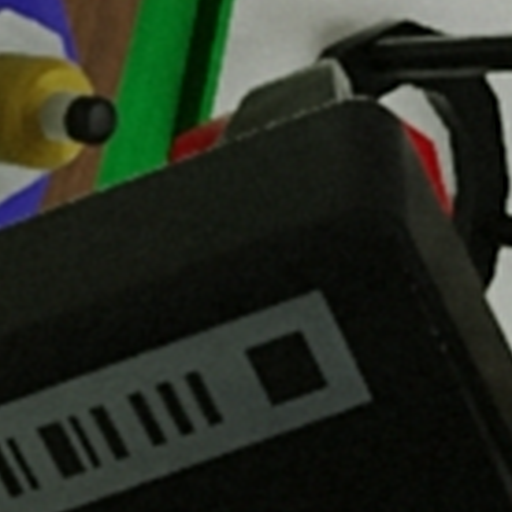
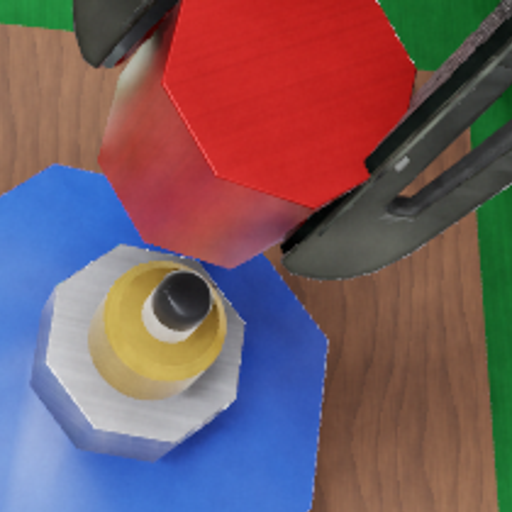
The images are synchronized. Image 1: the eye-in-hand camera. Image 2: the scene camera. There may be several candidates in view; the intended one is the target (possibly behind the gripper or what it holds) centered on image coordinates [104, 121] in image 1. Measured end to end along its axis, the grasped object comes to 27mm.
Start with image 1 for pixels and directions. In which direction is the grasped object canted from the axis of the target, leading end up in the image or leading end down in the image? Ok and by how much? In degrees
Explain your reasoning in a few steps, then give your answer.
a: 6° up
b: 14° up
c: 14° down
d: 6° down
Leading end at (222, 211)
10 mm back along its center line: (281, 213)
If it were straight, that would be at (280, 222)
The difference has a component of 8.8 px up in the image
At about 8.14 px/mm, that's 8.8 / 8.14 = 1.1 mm
Its back end leans asin(1.1 / 10) = 6° that way, so its leading end points down in the image
Final answer: d
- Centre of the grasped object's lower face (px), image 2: (212, 154)
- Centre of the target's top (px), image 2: (187, 294)
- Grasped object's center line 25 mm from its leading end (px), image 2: (286, 82)
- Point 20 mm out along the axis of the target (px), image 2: (233, 239)
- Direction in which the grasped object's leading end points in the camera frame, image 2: [-0.34, 0.16, 0.93]
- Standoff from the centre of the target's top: 22.2 mm
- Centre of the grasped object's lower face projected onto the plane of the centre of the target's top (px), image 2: (163, 223)
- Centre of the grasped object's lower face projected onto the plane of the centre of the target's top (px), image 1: (103, 190)
